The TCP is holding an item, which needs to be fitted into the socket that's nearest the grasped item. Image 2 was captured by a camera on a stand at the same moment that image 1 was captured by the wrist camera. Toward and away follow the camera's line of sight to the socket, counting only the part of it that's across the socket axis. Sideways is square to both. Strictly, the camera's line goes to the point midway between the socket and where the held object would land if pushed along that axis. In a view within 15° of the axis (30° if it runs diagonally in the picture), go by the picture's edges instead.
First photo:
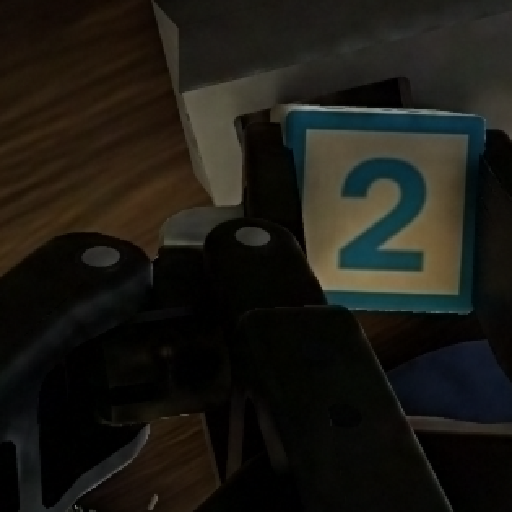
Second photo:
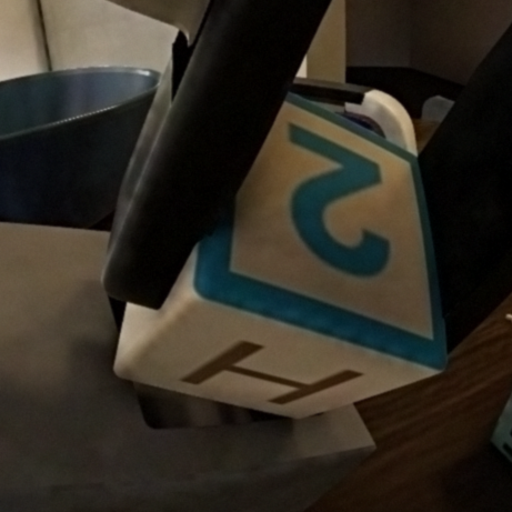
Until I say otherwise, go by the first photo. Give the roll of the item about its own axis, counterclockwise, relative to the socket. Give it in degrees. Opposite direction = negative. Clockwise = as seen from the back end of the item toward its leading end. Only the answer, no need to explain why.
-17
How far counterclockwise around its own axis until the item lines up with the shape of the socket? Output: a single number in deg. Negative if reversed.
+17
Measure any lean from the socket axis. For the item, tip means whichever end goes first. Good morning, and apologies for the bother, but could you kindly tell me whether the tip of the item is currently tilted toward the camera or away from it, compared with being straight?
Away
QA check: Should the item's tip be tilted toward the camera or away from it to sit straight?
The tip should be tilted 25° toward the camera.
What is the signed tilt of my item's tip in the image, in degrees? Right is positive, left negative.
-7°
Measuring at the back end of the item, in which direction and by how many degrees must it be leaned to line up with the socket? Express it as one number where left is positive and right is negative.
+7°
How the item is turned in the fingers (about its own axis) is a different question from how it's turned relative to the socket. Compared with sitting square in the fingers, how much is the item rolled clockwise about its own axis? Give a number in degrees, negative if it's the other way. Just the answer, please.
0
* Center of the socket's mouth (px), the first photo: [335, 170]
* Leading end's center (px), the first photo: [350, 190]
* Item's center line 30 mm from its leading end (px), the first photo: [381, 212]
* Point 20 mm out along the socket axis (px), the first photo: [351, 230]
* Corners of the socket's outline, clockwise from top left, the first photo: [231, 117], [408, 74], [433, 219], [270, 256]
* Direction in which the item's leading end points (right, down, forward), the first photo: [0.01, -0.10, 1.00]
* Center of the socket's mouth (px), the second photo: [212, 341]
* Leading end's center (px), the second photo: [224, 306]
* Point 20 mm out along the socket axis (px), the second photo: [265, 246]
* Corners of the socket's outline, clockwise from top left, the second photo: [100, 270], [253, 283], [327, 414], [147, 429]
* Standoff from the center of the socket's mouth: 8.1 mm
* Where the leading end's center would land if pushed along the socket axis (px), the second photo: [204, 341]
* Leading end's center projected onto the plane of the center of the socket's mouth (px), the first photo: [343, 167]
